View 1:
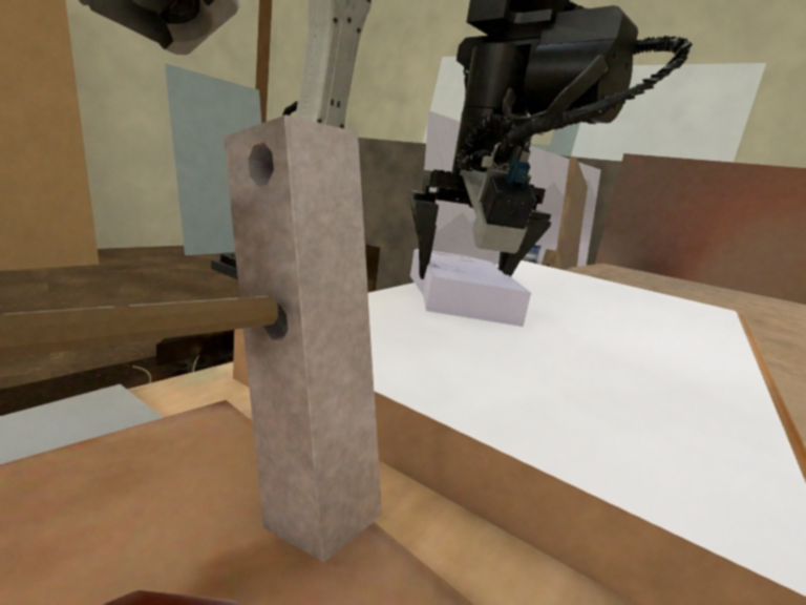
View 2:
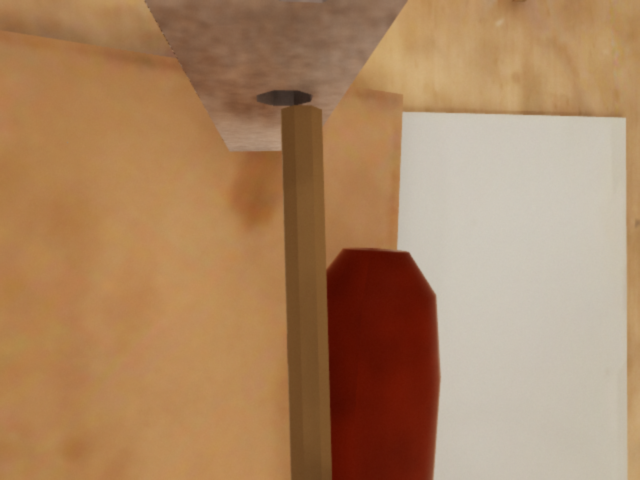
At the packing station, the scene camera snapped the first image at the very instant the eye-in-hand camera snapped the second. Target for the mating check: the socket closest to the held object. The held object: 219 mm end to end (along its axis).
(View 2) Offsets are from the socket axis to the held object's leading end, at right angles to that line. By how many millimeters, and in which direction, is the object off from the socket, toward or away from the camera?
4.1 mm toward the camera

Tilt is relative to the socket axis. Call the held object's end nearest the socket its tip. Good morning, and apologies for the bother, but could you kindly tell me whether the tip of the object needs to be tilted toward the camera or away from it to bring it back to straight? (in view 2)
Toward

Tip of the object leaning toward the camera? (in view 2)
No

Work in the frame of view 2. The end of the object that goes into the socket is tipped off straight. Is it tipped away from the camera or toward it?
away

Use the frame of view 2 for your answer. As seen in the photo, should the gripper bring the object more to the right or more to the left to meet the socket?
It should bring it more to the left.

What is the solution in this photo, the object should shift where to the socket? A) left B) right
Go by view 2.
A
